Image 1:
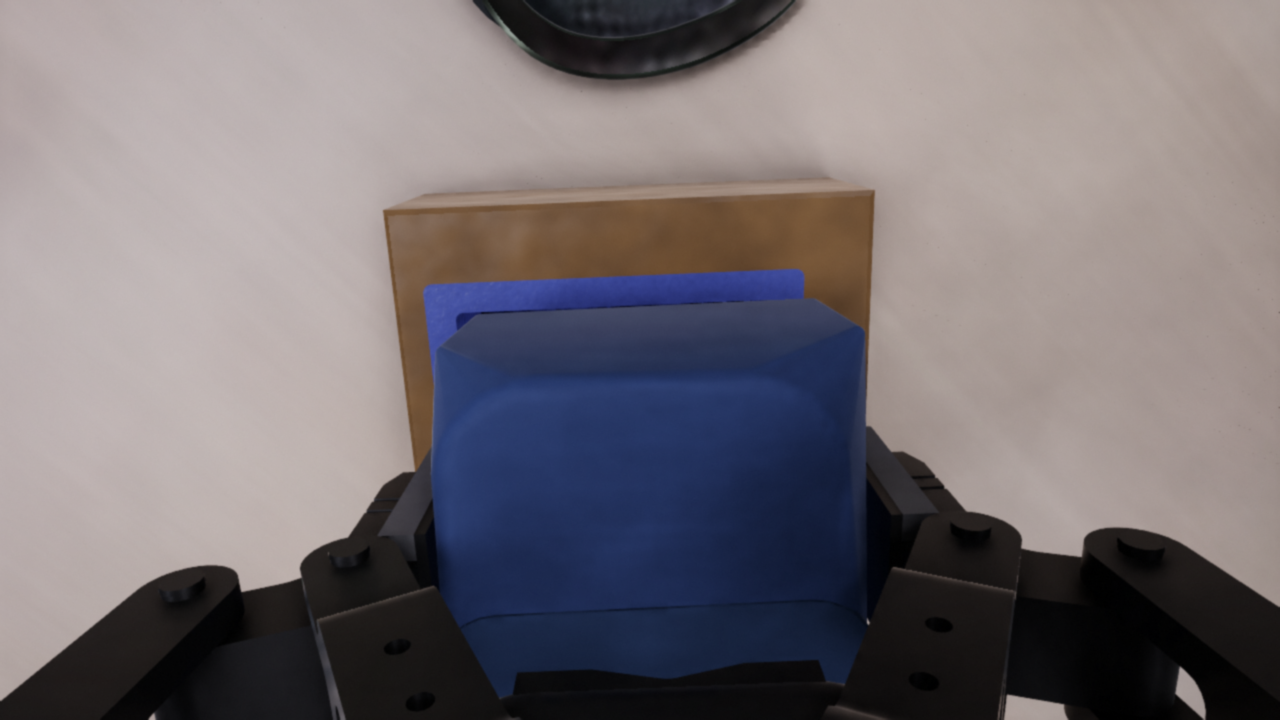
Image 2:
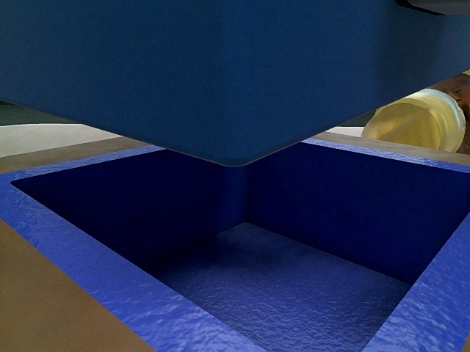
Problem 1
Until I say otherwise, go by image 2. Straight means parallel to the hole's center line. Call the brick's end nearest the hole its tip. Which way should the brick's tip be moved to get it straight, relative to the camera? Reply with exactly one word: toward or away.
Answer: toward
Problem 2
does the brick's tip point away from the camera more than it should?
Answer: yes
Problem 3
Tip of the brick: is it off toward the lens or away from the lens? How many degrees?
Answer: Away from the lens, 4°
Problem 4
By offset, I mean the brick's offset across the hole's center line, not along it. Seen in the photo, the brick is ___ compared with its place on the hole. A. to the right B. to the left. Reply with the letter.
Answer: B
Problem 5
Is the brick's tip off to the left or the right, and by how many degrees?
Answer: The right, 2°
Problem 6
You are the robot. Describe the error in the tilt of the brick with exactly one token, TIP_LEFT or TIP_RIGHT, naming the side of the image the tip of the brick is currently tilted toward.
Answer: TIP_RIGHT
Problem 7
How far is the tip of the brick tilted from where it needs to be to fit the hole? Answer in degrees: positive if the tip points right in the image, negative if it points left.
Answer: +2°
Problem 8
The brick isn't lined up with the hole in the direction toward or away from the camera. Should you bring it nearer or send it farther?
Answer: Nearer
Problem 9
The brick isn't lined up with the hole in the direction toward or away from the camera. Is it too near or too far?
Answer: Too far
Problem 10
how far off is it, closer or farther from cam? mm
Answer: farther, 0.8 mm
